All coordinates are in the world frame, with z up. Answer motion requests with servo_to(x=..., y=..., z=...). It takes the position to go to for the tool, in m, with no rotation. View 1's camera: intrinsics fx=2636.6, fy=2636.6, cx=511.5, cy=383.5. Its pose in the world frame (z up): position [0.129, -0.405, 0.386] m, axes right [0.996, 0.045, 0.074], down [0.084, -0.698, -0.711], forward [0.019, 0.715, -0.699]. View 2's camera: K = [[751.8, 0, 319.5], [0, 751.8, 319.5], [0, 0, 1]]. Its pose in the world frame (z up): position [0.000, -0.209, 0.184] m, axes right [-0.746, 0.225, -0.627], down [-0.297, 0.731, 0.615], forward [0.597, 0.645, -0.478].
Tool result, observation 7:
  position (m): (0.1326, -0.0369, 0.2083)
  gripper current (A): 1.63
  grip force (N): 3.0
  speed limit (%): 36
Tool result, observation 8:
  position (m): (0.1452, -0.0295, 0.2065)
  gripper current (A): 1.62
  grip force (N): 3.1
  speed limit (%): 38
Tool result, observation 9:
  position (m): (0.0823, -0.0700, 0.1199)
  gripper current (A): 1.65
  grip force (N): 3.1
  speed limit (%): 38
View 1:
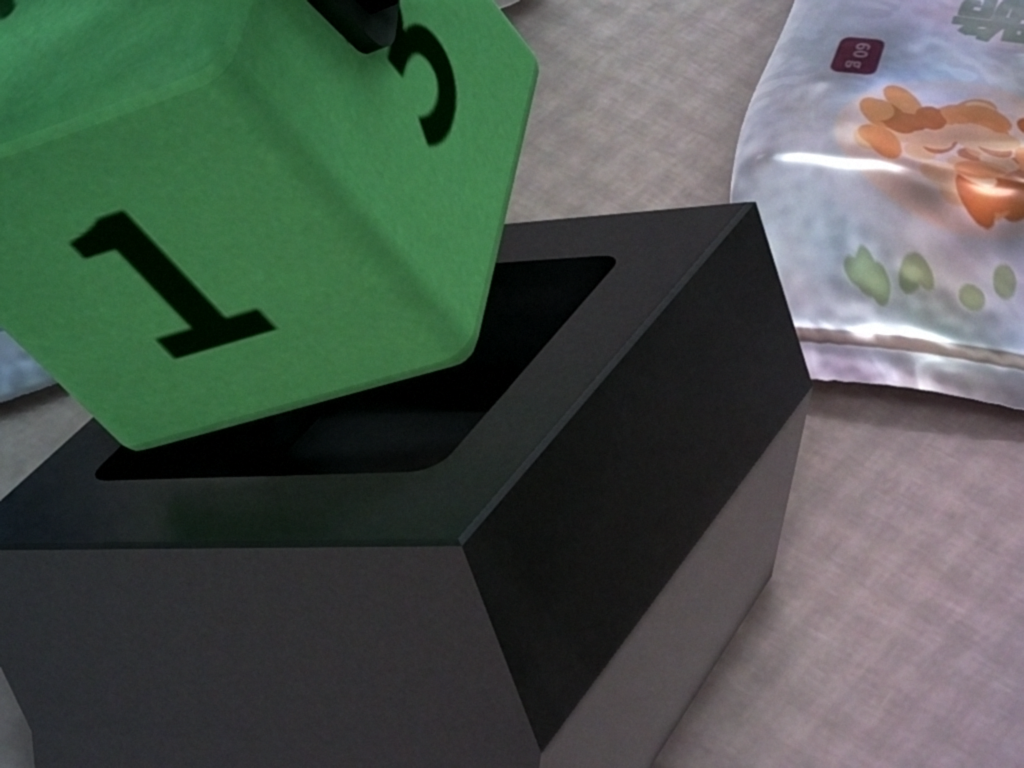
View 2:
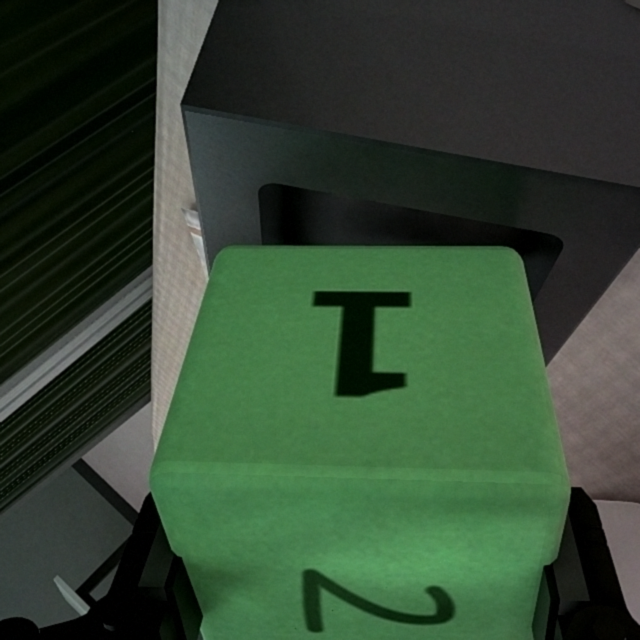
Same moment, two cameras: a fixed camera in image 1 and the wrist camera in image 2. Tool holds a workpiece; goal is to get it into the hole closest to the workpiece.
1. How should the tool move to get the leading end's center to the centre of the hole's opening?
servo_to(x=0.0866, y=-0.0762, z=0.1013)
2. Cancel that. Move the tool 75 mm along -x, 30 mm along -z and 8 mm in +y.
servo_to(x=0.0073, y=-0.0620, z=0.0899)
